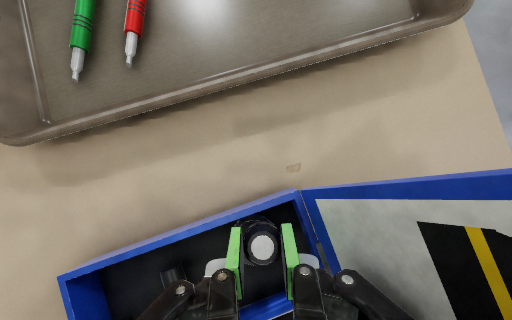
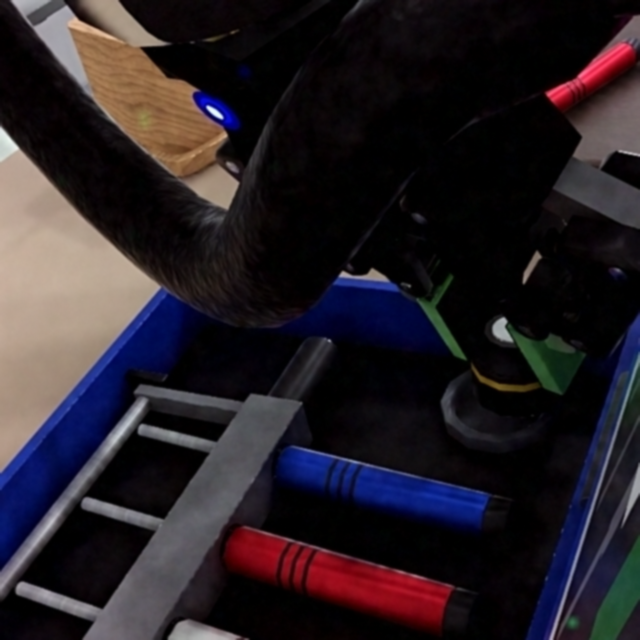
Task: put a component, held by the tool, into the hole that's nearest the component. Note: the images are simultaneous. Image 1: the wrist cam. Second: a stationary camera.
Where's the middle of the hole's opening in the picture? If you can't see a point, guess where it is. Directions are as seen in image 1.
(254, 240)

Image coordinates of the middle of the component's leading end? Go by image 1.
(262, 240)

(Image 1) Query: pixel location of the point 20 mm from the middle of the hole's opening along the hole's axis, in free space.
(252, 249)

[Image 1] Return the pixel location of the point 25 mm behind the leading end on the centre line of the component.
(262, 247)

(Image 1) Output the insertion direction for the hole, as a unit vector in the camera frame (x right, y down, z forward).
[0.03, 0.07, 1.00]

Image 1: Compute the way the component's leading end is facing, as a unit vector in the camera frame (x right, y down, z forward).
[0.03, 0.17, 0.98]

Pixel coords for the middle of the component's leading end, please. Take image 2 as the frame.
(517, 391)

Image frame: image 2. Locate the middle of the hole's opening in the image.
(499, 399)

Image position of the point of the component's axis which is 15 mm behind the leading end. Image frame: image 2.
(516, 354)

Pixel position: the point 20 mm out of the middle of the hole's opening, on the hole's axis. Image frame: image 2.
(493, 353)

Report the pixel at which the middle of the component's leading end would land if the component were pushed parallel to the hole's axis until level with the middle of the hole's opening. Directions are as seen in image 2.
(519, 403)

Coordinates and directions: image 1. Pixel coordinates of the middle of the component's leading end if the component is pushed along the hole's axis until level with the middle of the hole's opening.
(262, 237)

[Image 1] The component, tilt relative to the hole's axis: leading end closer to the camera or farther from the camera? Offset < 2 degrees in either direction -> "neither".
farther

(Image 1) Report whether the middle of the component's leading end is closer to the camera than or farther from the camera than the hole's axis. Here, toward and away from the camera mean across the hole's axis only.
closer

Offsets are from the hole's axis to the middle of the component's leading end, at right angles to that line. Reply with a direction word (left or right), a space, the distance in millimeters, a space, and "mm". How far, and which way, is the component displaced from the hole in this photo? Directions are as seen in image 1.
right 6 mm

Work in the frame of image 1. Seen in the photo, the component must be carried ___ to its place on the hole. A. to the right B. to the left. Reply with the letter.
B

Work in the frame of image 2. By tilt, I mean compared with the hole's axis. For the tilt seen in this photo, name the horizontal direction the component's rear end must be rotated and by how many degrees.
Left, 4°

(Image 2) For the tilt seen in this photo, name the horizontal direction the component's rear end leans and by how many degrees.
Right, 4°

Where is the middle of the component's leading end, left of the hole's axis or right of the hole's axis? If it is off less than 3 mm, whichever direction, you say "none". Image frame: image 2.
right
